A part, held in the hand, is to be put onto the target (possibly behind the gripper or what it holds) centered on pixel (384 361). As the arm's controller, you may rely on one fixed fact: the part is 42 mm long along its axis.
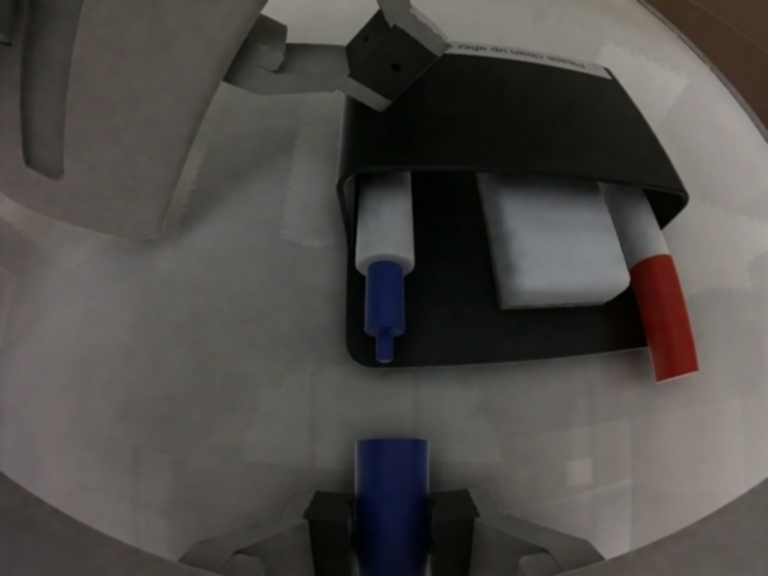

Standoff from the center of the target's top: 21.8 mm
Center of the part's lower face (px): [391, 442]
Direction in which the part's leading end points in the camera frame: [0.00, -0.86, 0.52]
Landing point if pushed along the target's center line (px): [390, 361]
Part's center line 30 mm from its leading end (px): [392, 554]
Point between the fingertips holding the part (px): [392, 512]

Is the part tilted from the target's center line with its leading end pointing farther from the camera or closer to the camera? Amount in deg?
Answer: Farther, 8.1°

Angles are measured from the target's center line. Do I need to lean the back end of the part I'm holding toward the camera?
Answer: No.
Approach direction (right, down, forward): [-0.01, -0.92, 0.39]
